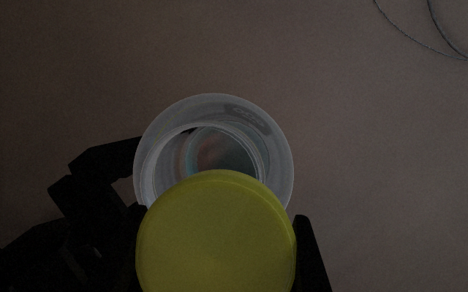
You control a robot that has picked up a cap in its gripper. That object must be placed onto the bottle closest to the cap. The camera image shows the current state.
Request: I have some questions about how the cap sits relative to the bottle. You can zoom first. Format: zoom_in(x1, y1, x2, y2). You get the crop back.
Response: zoom_in(80, 32, 340, 292)
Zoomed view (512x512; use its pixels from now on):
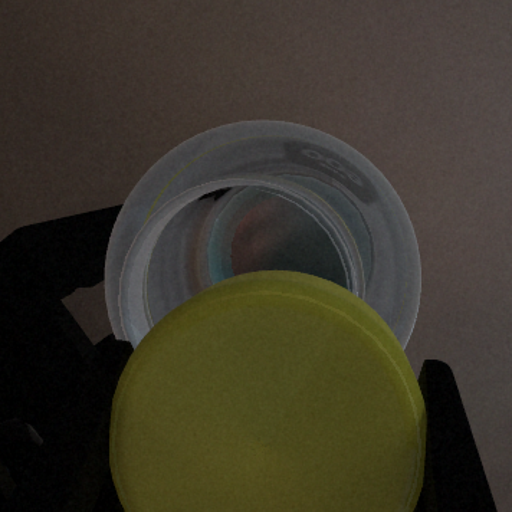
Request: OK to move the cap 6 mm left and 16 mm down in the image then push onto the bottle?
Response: Not yet. That move goes the wrong way. Move the cap 6 mm left and 16 mm up in the image. Then push it straight on.
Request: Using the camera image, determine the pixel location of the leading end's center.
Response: (276,409)
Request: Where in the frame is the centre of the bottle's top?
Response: (237,298)
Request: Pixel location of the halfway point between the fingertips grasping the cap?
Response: (277,365)
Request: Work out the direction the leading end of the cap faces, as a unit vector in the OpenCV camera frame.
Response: [0.04, -0.02, 1.00]
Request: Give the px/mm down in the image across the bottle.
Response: 6.5
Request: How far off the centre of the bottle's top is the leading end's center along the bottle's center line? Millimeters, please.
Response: Unclear when looking along the axis: roughly 0 to 5 mm. A look from the side would settle it.
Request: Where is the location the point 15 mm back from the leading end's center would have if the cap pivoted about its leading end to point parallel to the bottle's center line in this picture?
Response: (269,435)
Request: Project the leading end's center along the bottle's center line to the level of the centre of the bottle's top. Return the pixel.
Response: (278,403)
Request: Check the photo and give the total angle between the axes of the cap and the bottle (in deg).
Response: 2 degrees
